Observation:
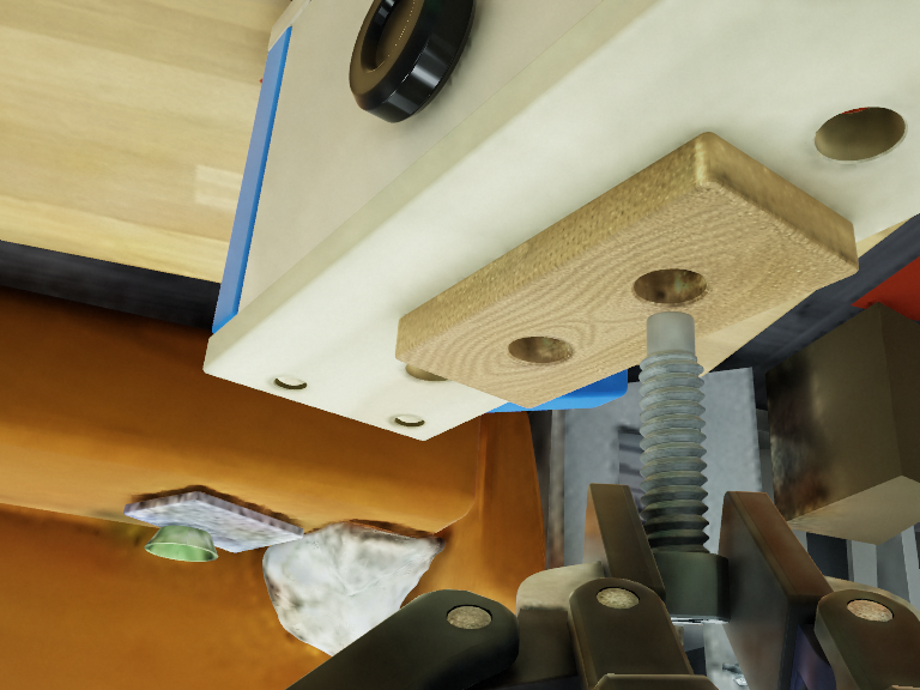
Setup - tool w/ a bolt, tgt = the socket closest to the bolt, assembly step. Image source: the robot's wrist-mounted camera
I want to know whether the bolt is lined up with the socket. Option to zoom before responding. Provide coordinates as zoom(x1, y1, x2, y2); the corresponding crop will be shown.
zoom(560, 240, 850, 530)
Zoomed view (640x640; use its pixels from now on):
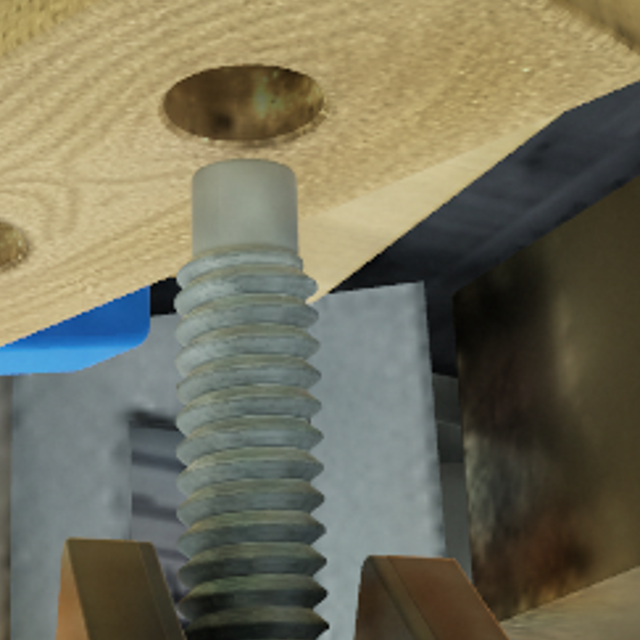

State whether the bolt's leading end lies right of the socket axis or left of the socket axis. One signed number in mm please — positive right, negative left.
-0.2

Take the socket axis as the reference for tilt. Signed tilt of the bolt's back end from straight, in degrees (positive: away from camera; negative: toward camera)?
+8°

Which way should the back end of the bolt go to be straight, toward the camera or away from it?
Toward the camera, by 8°.

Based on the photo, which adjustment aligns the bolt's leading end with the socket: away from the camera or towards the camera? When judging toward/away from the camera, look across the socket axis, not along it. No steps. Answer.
Away

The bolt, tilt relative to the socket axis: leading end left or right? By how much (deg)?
Right, 1 degree
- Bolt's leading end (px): [243, 173]
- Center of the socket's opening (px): [243, 108]
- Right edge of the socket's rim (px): [325, 104]
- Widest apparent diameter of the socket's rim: 161 px
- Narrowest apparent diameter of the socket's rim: 79 px
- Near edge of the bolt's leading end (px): [242, 155]
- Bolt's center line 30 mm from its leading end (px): [251, 540]
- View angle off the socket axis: 60 degrees
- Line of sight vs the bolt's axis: 70 degrees
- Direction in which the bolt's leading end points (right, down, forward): [0.05, -0.95, 0.31]
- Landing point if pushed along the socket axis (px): [240, 97]
